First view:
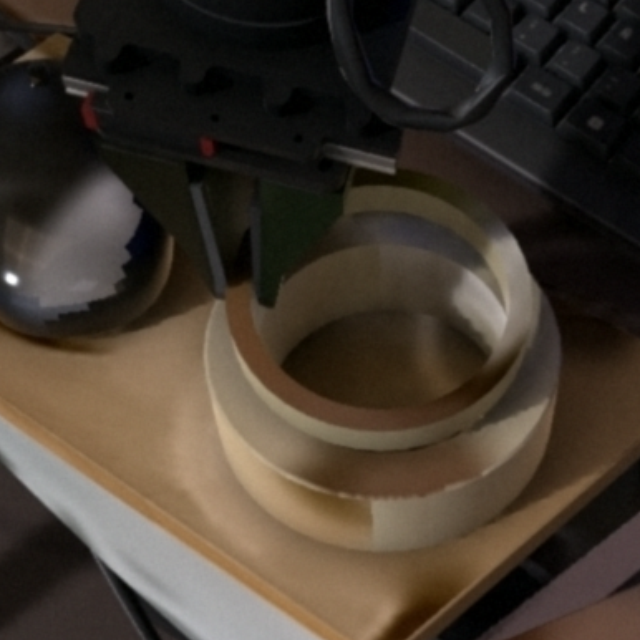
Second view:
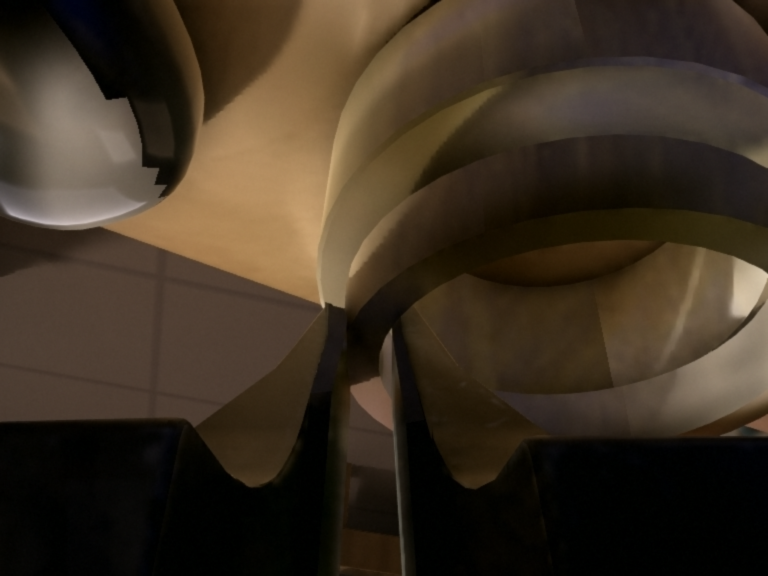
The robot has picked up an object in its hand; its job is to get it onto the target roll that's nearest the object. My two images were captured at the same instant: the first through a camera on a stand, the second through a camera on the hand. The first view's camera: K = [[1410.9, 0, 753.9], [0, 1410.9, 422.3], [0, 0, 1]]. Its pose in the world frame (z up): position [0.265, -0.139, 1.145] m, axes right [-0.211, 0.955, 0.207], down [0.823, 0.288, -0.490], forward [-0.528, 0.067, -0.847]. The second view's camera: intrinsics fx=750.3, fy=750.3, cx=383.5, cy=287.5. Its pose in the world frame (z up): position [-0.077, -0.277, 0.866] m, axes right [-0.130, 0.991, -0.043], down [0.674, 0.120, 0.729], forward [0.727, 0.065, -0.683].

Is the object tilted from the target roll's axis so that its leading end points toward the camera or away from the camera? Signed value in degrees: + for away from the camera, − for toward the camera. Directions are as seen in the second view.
-7
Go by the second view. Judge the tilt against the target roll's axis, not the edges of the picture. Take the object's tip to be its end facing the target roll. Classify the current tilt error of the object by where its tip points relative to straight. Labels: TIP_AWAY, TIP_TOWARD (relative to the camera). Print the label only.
TIP_TOWARD
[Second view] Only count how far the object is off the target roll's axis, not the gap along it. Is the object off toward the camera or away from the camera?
toward the camera
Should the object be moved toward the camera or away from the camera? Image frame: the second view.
away from the camera
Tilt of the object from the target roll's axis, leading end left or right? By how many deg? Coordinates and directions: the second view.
Right, 1 degree
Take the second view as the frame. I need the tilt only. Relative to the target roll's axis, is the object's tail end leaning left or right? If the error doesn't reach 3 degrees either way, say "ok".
ok
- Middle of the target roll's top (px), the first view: [387, 344]
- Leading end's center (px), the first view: [383, 316]
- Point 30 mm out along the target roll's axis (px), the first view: [386, 290]
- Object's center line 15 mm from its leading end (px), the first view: [382, 294]
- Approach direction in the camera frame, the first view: [-0.21, 0.49, 0.85]
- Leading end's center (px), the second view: [570, 304]
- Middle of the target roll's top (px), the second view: [572, 292]
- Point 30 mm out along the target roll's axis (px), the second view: [593, 411]
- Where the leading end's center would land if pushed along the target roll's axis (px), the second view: [565, 275]
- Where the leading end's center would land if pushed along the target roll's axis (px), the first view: [383, 330]
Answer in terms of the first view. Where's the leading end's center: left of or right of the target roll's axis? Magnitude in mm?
Left, 1.1 mm
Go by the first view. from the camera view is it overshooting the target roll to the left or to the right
to the left
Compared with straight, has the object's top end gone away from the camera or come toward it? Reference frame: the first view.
Toward
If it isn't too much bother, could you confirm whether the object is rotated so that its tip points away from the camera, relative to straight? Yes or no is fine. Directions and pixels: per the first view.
Yes
